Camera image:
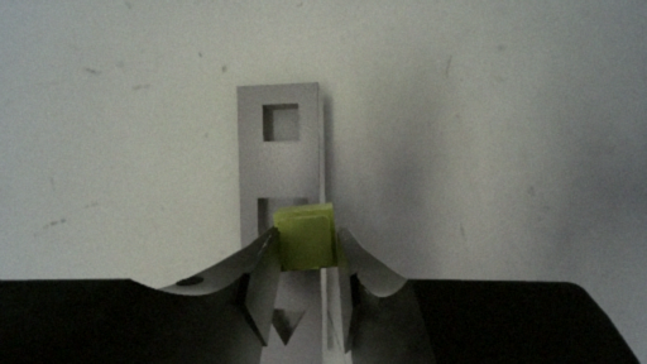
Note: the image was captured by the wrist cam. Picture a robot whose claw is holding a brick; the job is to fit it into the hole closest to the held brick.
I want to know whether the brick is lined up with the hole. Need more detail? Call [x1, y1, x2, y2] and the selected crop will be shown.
[200, 160, 360, 320]
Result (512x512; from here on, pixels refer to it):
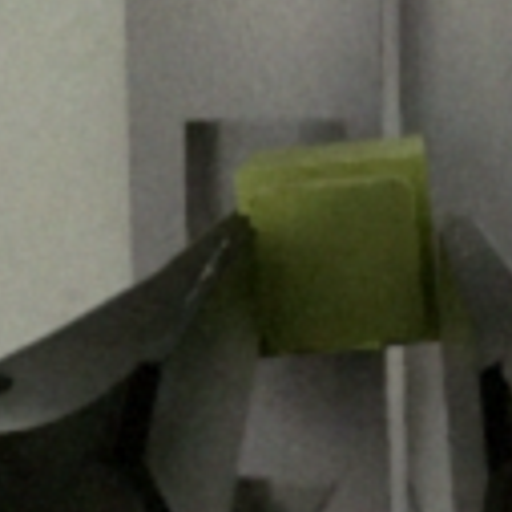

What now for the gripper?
Tilt the brick's back end 6 deg left and 3 deg toward the top of the picture, pivoting on its leading end. Roll it 4 deg clockwise, as seen from its back end. Move the brick 17.2 mm left and 3.0 mm toward the top of the picture. Then slide it straight in.

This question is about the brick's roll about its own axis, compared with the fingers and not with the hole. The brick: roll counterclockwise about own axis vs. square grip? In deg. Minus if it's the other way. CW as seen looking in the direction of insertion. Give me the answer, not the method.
5
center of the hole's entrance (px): (265, 202)
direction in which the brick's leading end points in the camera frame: [-0.01, -0.08, 1.00]

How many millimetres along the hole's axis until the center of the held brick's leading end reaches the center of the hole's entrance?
Unclear at this size: about 2 to 20 mm. A closer look would settle it.
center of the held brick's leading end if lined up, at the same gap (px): (256, 209)
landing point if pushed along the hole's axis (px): (350, 218)
